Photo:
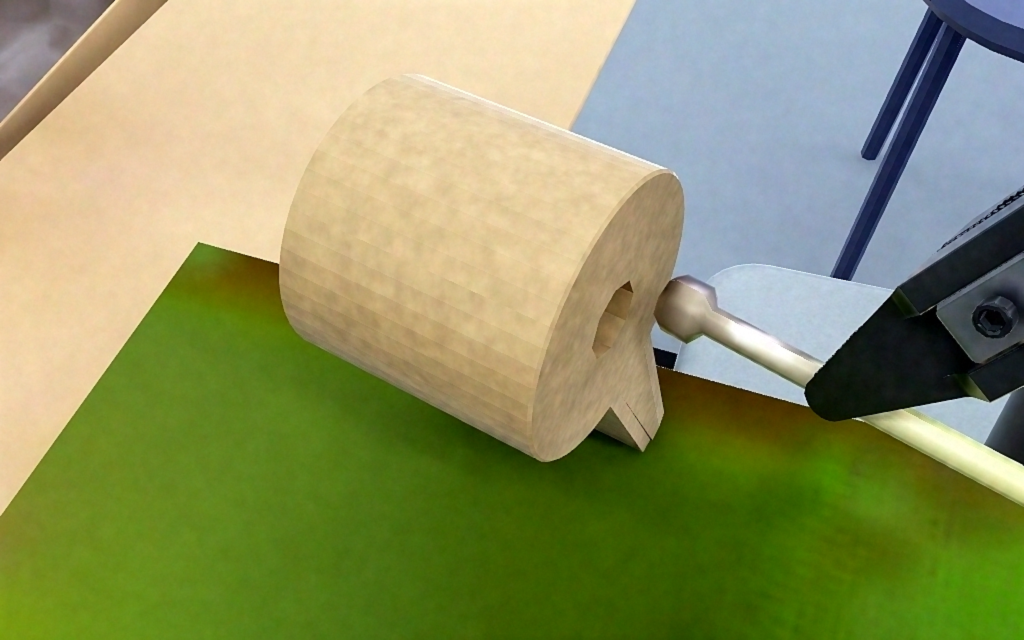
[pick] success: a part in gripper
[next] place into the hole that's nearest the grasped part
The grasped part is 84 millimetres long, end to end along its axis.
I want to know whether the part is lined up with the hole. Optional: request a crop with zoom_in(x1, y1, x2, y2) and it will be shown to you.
zoom_in(490, 140, 820, 470)
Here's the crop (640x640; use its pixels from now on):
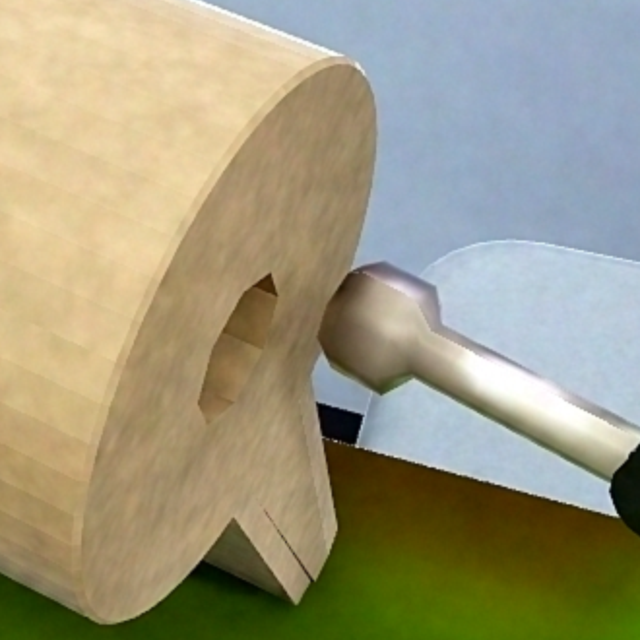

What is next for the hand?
Tilt the part's back end 4° up in the image and 5° away from the camera, pivoting on its leading end. Move the part 7.4 mm down in the image and 6.9 mm toward the camera. Then guide it straight in.

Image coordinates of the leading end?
(344, 307)

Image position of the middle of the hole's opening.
(238, 349)

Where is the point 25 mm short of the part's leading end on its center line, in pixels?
(583, 433)

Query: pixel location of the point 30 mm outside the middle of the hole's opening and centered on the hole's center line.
(545, 486)

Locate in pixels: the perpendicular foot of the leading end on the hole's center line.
(293, 373)

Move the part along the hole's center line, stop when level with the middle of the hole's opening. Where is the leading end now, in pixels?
(290, 284)
